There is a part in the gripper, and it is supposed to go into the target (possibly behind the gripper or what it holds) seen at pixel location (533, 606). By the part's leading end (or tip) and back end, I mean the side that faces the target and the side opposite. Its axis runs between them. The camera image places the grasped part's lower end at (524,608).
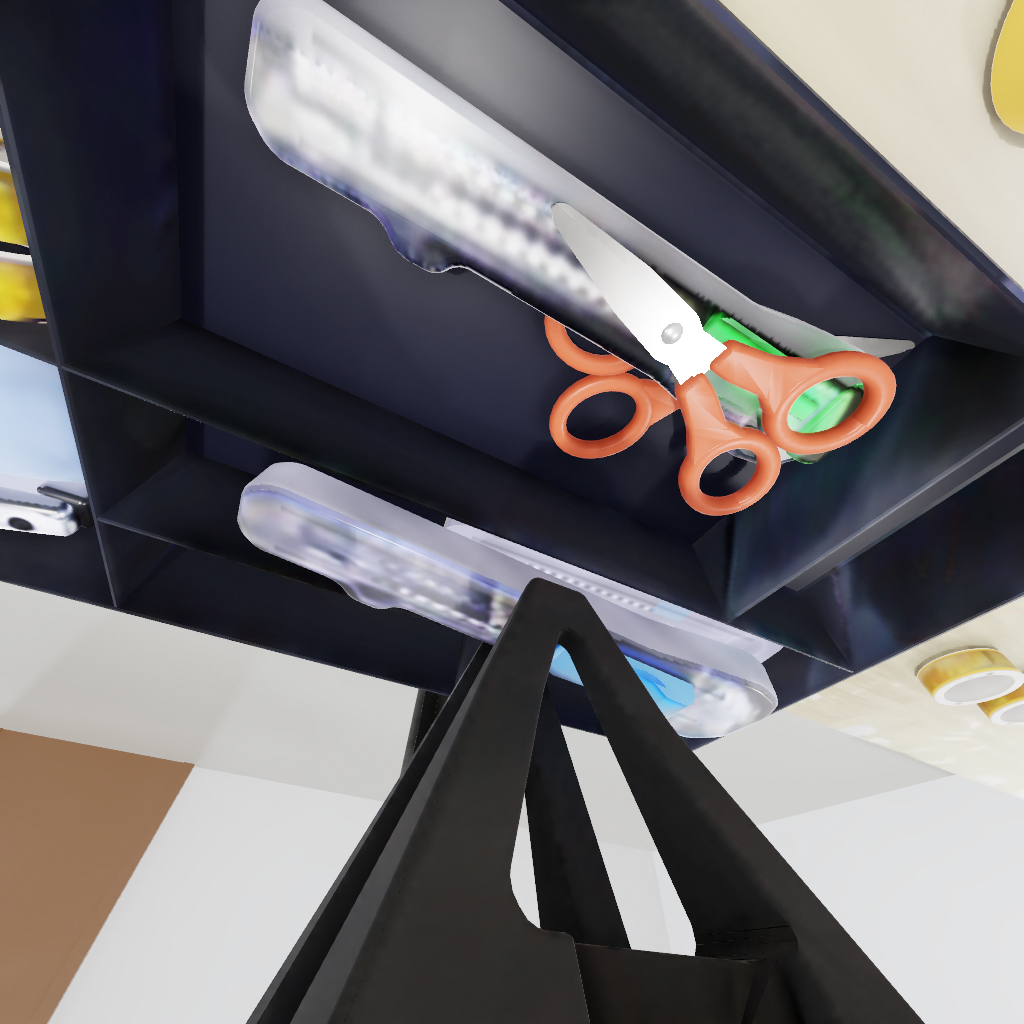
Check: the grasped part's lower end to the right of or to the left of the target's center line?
Left
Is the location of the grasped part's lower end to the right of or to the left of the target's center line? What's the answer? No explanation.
Left
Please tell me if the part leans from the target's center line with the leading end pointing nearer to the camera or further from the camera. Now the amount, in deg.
Further, 4°
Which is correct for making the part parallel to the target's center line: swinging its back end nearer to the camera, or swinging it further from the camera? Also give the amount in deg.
Further, 4°
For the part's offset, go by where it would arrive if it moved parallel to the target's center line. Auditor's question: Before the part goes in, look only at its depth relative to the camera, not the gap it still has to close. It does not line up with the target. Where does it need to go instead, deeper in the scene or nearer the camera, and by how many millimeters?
Deeper in the scene, 11 mm
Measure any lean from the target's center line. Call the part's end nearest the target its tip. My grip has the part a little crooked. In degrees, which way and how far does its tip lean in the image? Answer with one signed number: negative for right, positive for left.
-5°
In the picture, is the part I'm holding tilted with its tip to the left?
No
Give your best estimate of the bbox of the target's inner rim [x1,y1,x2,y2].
[63, 368, 851, 718]
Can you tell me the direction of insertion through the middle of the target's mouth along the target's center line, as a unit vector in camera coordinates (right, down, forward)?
[0.03, -0.64, 0.77]
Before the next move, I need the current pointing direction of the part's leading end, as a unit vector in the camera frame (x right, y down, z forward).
[0.12, -0.59, 0.80]
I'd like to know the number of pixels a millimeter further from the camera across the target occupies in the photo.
2.0
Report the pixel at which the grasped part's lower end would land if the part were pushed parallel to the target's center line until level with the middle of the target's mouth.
(524,583)
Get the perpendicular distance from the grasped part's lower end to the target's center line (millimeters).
11 mm
